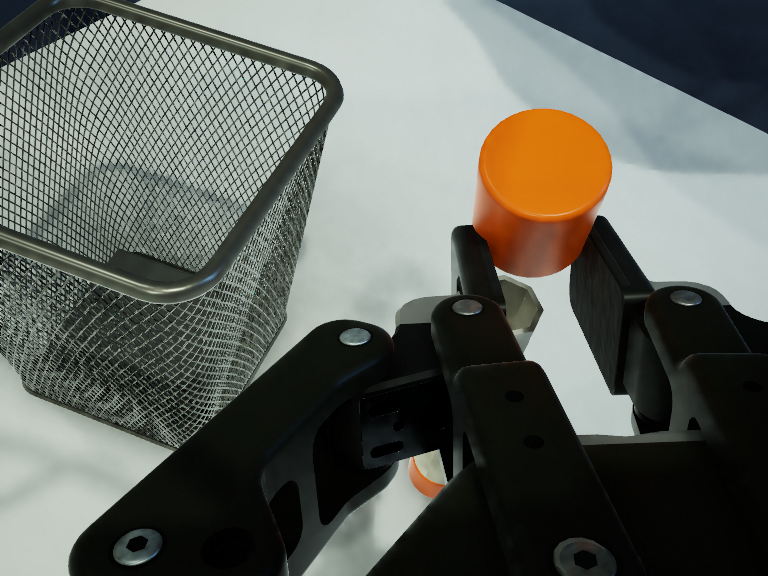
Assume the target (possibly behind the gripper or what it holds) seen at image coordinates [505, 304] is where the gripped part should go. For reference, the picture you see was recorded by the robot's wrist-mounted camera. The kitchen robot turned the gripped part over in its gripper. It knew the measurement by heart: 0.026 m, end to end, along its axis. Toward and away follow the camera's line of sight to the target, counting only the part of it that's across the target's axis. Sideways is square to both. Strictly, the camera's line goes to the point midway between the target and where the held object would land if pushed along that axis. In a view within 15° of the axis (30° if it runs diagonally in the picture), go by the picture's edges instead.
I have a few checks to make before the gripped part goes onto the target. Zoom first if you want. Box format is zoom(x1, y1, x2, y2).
zoom(358, 80, 768, 490)
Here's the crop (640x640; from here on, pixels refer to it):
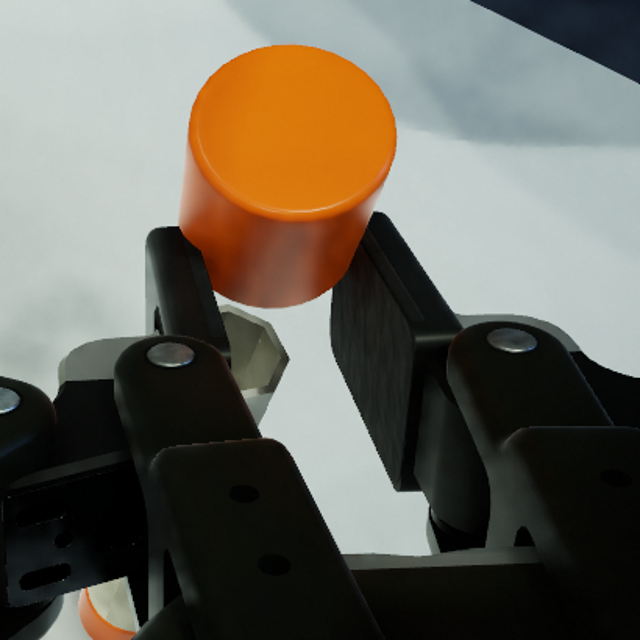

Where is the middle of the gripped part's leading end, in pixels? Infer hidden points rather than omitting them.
(266, 230)

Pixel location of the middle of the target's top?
(230, 350)

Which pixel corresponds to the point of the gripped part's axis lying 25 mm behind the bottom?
(291, 132)

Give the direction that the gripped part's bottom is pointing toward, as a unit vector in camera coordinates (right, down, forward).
[0.05, 0.39, 0.92]

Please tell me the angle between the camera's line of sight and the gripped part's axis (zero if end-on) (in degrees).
28 deg

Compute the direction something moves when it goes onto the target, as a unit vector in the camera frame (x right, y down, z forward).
[-0.11, 0.62, 0.78]

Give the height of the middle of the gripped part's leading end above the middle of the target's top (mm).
30.7 mm

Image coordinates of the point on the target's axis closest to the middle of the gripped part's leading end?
(282, 217)

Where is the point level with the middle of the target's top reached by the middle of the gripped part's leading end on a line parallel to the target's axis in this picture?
(216, 363)

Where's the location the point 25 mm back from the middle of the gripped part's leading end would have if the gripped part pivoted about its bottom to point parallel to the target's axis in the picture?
(319, 91)

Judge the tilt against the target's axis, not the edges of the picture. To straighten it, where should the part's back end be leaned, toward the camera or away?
It should be leaned away from the camera.

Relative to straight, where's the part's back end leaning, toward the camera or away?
It's leaning toward the camera.

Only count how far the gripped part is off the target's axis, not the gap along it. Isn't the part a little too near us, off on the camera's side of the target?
Yes

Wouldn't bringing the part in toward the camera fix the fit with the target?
No

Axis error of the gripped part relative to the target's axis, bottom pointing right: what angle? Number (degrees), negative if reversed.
3
